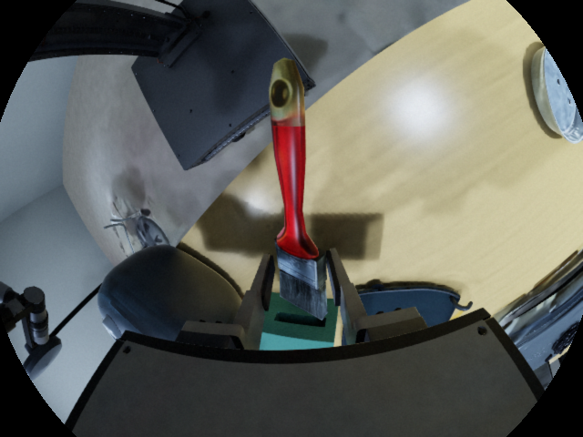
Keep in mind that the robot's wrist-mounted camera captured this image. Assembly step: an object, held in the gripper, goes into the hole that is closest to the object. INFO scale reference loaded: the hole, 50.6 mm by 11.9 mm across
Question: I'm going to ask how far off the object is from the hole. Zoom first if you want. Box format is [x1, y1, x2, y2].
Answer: [220, 120, 480, 380]
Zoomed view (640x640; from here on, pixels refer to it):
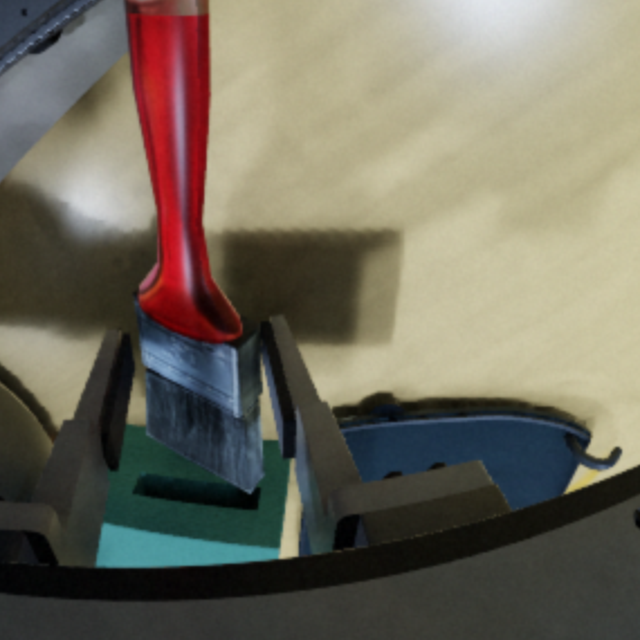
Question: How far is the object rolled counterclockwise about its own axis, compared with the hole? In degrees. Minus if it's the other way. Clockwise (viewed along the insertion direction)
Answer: -25
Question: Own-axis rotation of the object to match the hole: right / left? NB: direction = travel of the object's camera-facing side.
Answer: Right
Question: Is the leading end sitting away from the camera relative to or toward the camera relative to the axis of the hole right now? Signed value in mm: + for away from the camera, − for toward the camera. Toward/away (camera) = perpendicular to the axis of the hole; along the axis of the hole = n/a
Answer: -0.1
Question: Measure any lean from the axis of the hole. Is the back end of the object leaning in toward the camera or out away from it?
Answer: toward
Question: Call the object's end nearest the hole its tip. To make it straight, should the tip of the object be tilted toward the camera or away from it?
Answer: The tip should be tilted 5° toward the camera.
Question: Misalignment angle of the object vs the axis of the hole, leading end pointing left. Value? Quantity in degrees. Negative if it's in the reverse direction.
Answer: -1
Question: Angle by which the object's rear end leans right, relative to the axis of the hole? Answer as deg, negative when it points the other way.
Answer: -1
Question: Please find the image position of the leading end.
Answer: (202, 455)
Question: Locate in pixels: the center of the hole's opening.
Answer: (196, 492)
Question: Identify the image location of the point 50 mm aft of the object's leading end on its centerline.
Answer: (193, 362)
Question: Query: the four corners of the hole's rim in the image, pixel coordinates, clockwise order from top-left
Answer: (140, 472), (261, 487), (257, 511), (132, 494)
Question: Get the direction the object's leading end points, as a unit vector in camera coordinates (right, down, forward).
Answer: [0.09, 0.84, 0.53]
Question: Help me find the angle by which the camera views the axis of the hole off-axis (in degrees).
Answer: 36 deg
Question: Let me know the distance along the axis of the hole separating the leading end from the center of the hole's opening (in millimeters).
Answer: 23.3 mm
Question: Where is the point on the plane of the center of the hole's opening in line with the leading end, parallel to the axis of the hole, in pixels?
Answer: (205, 491)
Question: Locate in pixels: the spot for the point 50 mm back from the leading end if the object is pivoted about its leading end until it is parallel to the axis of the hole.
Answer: (194, 352)
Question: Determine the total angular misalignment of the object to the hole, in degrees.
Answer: 6 deg
